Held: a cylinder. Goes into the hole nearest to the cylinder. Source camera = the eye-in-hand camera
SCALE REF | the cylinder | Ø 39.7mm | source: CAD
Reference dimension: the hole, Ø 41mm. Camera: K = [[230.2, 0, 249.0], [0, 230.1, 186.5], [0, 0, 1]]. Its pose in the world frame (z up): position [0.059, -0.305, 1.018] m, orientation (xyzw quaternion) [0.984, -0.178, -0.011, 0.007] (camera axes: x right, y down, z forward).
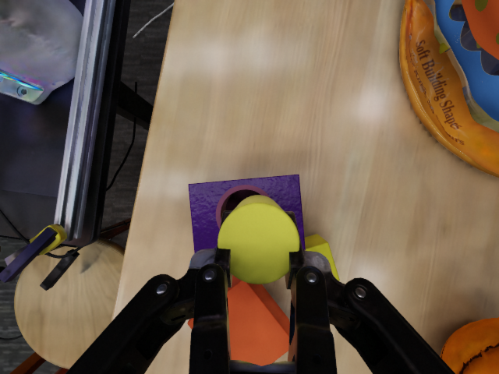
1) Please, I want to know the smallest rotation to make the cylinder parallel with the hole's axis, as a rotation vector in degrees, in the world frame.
[0, 1, 0]
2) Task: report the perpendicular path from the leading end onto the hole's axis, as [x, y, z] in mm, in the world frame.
[-8.2, 7.0, 0.0]
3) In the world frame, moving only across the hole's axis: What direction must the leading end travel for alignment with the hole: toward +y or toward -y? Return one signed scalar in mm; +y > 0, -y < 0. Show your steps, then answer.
Move to the right ≈ -10.1 mm, along [0.94, -0.35, 0.00]
Move toward the bottom of the picture ≈ -3.7 mm, along [-0.35, -0.94, 0.00]
y: -10.1 × -0.35 + -3.7 × -0.94 = 7.0 mm
=> 7.0
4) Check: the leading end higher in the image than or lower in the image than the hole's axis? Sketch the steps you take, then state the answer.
Leading end at (258, 219), hole at (245, 214)
Gap along the axis ≈ 0.5 mm
Pushed straight in, it lands at (258, 219)
Its miss has a component of 4.5 px toward the bottom of the picture
Scale that way ≈ 1.23 px/mm
Offset = 4.5 / 1.23 = 3.7 mm
=> Lower
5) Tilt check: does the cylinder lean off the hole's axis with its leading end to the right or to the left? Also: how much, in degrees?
Right, 1°
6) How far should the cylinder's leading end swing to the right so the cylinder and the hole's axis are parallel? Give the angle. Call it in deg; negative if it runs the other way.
-1
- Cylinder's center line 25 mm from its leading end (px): (258, 225)
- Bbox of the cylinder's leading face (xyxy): [233, 194, 282, 243]
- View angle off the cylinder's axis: 9°
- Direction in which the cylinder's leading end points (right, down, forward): [0.03, -0.01, 1.00]
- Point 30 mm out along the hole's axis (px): (244, 220)
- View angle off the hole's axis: 8°
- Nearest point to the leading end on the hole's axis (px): (245, 214)
